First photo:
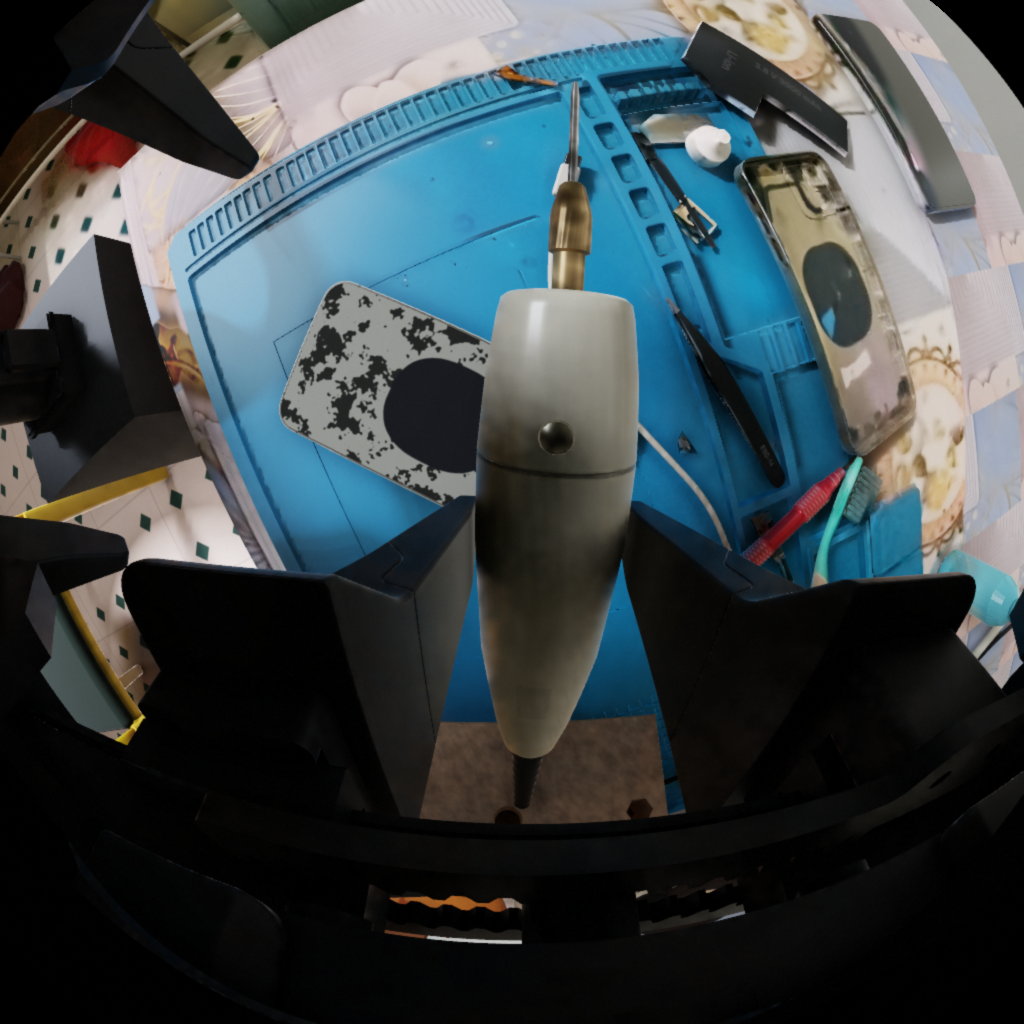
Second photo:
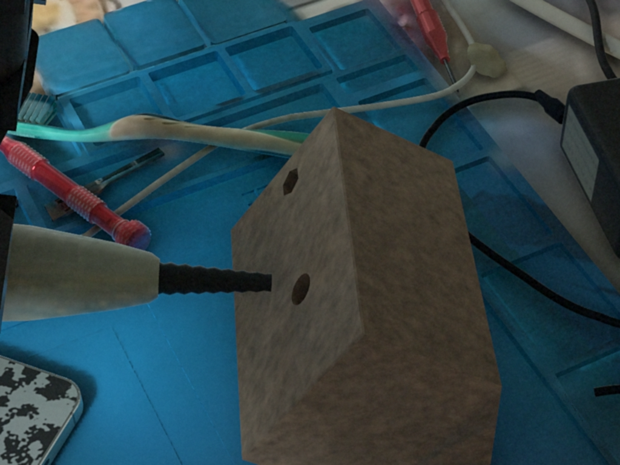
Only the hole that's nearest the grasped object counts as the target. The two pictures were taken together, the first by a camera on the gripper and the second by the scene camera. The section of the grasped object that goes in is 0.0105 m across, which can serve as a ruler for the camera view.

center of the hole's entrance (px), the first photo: [507, 819]
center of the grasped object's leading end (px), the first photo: [521, 802]
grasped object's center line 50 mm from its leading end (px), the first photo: [531, 719]
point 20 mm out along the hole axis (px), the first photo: [508, 818]
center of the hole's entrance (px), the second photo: [300, 289]
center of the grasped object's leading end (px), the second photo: [271, 282]
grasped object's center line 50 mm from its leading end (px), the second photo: [123, 276]
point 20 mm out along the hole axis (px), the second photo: [250, 269]
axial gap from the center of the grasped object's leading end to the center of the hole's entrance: 7 mm
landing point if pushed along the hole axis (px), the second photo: [288, 289]
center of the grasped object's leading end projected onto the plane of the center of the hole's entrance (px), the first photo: [521, 803]
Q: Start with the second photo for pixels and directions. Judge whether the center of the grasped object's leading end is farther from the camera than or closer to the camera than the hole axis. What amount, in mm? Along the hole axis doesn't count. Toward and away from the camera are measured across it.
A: farther, 9 mm
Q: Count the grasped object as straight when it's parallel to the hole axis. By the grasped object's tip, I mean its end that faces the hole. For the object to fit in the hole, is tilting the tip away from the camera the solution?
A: Yes
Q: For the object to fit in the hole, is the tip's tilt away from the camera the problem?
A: No
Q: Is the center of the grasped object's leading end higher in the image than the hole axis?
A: no
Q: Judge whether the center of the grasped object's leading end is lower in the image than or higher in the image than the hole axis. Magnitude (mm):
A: lower, 1 mm
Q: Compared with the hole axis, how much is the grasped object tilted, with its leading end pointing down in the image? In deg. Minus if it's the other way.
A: -19
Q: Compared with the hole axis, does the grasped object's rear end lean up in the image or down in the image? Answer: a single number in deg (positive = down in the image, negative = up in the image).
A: 19
